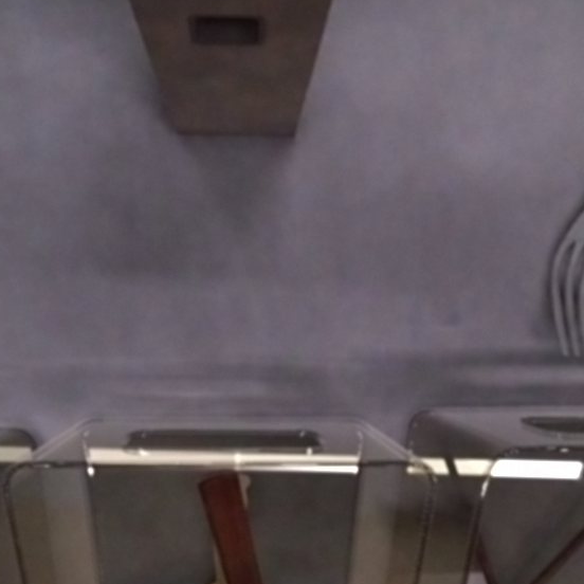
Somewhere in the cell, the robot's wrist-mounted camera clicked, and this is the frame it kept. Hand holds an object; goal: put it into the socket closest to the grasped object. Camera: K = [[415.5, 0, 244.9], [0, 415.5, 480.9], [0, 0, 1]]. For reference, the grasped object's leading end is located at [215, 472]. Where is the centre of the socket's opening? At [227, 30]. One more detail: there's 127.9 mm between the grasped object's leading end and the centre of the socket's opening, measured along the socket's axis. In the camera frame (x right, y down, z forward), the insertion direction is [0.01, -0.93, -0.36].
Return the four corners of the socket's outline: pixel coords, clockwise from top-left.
[193, 16], [259, 18], [258, 43], [197, 42]
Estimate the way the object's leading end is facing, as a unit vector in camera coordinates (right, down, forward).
[-0.23, -0.94, -0.24]
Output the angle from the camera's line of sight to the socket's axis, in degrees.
64 degrees
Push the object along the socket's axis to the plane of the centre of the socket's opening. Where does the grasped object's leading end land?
[210, 41]
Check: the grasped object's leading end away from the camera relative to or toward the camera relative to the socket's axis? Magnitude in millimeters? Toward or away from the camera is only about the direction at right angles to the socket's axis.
Away, 5.0 mm
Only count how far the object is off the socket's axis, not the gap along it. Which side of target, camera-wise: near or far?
Far.
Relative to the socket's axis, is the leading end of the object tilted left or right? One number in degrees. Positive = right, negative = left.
-13
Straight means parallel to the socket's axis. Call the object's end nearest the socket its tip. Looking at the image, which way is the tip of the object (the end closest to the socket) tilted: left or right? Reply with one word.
left
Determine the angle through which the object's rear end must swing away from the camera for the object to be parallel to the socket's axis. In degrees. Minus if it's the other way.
+7
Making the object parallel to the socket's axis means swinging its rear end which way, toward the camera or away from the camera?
Away
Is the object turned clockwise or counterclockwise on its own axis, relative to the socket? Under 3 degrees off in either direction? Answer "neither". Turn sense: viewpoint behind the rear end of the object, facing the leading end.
Clockwise
